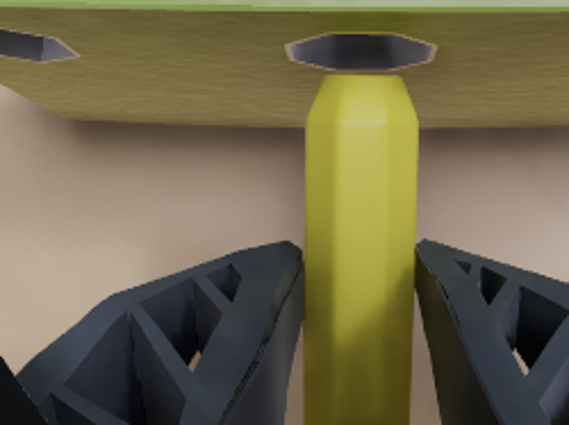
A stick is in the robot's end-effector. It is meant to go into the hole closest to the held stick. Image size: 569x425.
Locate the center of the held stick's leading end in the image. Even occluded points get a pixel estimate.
[362, 75]
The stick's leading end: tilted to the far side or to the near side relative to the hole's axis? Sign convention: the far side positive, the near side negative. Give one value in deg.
-12.1
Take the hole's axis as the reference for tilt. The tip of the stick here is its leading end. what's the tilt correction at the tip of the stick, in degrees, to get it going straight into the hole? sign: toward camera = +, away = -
-12.1°
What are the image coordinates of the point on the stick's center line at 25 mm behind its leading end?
[359, 231]
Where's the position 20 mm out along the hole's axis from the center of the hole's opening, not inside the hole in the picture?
[360, 181]
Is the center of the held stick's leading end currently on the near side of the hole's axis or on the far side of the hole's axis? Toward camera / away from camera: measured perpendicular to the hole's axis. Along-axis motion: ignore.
Far side
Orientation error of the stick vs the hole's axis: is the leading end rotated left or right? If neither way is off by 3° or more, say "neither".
neither
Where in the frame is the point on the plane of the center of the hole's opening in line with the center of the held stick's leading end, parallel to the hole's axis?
[362, 57]
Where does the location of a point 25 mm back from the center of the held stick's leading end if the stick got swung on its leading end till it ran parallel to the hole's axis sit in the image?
[362, 234]
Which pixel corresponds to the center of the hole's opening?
[361, 53]
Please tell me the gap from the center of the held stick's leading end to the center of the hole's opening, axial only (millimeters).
3.0
